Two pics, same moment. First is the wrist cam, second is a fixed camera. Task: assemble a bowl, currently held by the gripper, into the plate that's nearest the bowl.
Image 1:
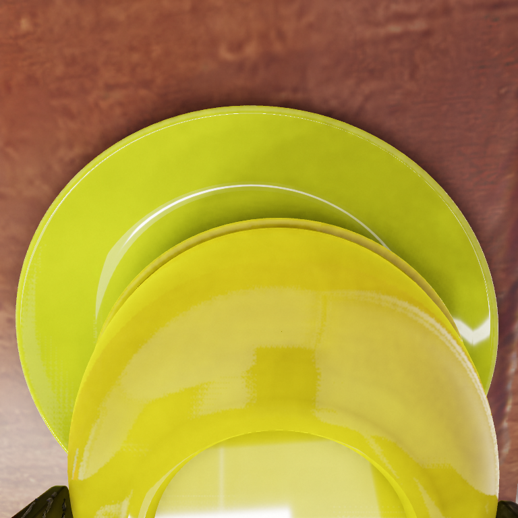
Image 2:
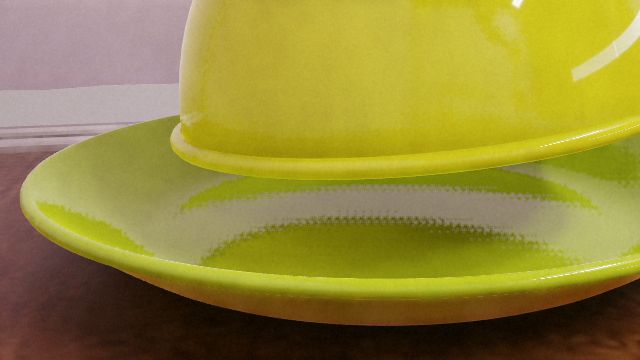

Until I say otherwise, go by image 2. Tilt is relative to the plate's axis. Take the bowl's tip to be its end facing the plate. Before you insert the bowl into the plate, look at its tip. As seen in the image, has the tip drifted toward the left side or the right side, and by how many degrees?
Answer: The right side, 5 degrees
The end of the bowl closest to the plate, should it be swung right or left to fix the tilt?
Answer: It should be swung left.
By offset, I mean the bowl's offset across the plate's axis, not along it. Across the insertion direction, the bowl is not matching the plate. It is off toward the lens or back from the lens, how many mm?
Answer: Back from the lens, 9.2 mm.
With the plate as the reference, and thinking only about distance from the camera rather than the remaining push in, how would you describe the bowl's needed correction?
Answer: Closer to the camera
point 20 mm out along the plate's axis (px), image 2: (382, 65)
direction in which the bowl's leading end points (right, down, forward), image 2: [0.12, 0.96, 0.25]
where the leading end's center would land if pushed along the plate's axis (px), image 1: (276, 389)
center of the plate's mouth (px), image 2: (382, 154)
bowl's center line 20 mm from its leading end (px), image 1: (277, 448)
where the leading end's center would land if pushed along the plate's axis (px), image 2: (422, 144)
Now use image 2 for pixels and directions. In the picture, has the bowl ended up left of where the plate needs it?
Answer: No
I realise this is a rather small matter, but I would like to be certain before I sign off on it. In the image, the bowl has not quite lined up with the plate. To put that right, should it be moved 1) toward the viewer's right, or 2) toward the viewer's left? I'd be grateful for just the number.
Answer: 2
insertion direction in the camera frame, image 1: [0.04, -0.27, 0.96]
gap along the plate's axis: 7.7 mm
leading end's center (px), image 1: (276, 404)
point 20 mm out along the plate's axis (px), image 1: (246, 402)
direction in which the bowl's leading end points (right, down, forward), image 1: [0.04, -0.18, 0.98]
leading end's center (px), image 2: (422, 112)
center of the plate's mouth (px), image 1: (250, 362)
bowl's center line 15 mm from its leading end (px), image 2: (416, 47)
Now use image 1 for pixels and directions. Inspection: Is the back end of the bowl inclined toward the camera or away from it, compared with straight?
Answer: The back end is inclined 5° toward the camera.
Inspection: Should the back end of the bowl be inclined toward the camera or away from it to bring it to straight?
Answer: The back end should be inclined 5° away from the camera.
